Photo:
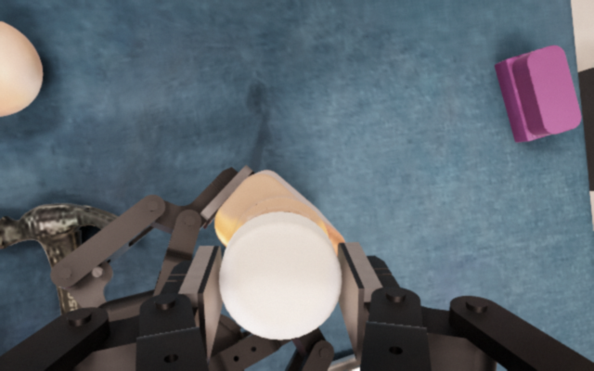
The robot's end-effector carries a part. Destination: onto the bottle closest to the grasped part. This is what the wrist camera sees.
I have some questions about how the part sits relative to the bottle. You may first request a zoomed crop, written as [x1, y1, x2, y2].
[150, 140, 350, 340]
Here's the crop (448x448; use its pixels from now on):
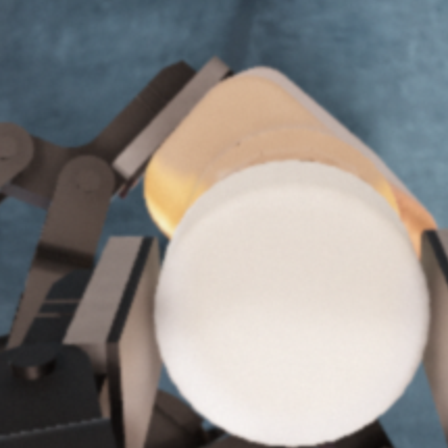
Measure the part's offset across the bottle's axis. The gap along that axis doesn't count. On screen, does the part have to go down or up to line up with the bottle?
Up
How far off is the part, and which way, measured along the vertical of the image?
2.0 mm toward the bottom
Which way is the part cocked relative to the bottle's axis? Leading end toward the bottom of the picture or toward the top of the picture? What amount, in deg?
9 degrees up
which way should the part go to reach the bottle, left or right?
right
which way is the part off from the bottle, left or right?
left
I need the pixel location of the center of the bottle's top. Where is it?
(294, 248)
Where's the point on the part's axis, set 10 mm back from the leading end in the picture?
(292, 307)
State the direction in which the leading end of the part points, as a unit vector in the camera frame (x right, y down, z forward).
[-0.05, -0.19, 0.98]
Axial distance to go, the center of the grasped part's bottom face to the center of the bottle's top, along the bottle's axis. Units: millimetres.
Unclear when looking along the axis: roughly 13 to 33 mm. A look from the side would settle it.
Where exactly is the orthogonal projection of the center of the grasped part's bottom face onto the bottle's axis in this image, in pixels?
(296, 271)
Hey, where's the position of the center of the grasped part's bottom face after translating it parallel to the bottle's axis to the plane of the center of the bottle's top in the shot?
(290, 258)
